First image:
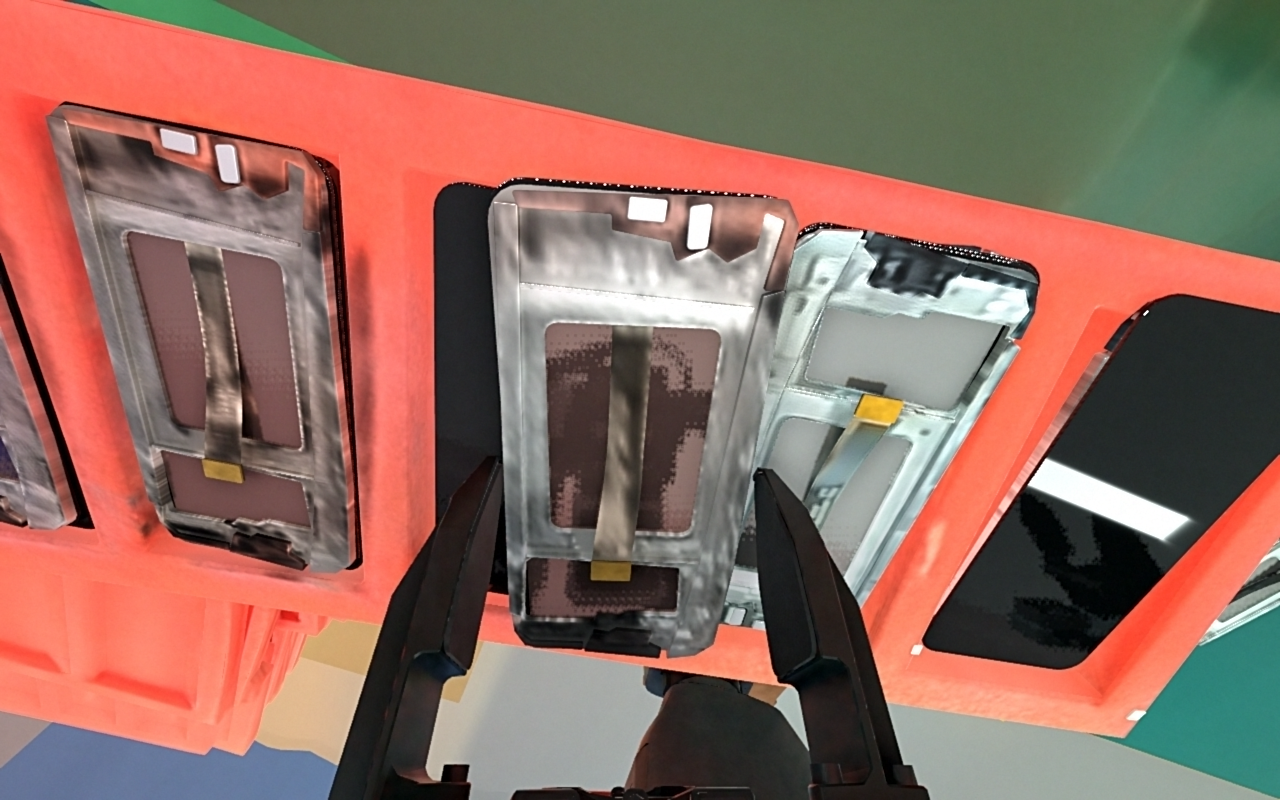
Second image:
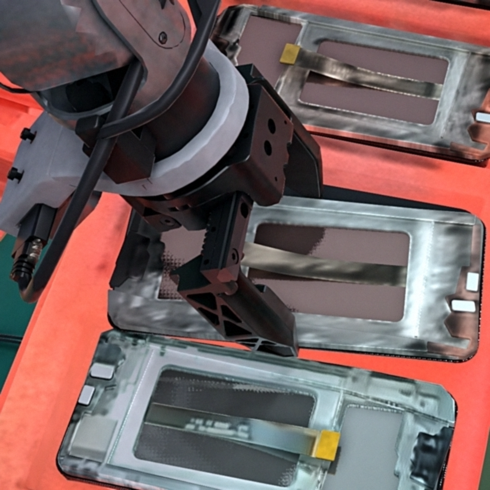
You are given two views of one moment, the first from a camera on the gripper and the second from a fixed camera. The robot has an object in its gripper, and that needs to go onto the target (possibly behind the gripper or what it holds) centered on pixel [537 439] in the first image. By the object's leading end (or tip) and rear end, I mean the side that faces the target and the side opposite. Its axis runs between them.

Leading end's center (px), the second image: [297, 273]
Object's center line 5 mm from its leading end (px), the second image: [297, 267]
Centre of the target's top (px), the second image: [296, 242]
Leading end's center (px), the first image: [627, 471]
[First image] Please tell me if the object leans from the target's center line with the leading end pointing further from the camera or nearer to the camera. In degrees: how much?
0°
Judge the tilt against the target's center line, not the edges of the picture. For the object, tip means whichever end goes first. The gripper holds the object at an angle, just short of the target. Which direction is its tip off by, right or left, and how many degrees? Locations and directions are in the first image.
Left, 5 degrees
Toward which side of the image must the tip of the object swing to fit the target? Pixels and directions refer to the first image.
Right
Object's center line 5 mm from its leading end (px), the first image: [627, 481]
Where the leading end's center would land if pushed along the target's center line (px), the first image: [632, 433]
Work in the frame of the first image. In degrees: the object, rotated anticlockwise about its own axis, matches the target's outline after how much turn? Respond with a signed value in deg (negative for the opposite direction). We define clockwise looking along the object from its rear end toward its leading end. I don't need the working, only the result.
-6
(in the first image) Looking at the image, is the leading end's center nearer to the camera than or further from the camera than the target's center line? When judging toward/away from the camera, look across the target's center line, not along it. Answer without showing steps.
Nearer
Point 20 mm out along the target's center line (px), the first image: [521, 471]
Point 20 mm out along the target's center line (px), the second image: [295, 216]
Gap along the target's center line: 23.5 mm
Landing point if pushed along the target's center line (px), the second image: [299, 303]
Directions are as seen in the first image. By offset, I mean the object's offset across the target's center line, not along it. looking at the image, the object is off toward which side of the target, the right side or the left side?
the right side
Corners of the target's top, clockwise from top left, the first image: [430, 174], [689, 225], [606, 612], [434, 583]
